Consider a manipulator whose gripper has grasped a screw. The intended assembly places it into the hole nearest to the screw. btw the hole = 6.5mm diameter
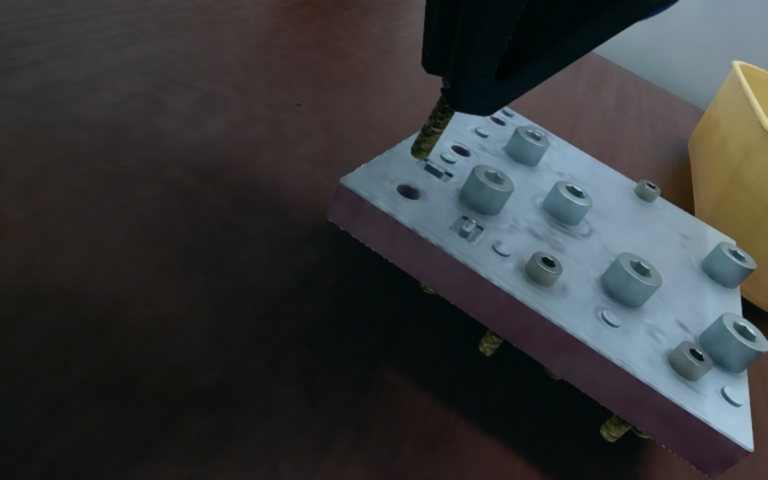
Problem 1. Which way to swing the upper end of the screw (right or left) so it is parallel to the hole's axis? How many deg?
4° left

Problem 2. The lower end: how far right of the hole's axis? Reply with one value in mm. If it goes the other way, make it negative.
-2.0

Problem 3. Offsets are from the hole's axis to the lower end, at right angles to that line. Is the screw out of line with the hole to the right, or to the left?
left

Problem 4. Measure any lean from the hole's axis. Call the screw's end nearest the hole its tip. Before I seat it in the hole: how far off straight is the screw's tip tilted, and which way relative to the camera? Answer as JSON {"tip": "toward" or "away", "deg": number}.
{"tip": "away", "deg": 4}

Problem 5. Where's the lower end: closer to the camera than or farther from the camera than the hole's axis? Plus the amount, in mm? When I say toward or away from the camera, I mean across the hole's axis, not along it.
1.8 mm closer

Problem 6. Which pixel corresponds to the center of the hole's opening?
(408, 191)

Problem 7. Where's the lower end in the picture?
(417, 155)

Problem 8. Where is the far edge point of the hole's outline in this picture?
(411, 185)

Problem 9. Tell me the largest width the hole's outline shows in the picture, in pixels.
25

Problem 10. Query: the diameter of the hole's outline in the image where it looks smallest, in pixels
12

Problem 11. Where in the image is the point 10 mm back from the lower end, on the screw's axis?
(436, 123)

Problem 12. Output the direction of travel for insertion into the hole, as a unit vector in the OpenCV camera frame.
[-0.36, 0.74, 0.57]

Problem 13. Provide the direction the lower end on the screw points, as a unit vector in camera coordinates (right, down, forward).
[-0.41, 0.66, 0.63]

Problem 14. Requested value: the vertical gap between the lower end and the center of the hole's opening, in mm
11.2

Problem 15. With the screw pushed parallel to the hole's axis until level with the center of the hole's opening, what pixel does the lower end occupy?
(400, 191)

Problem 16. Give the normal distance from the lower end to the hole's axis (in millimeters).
2.7
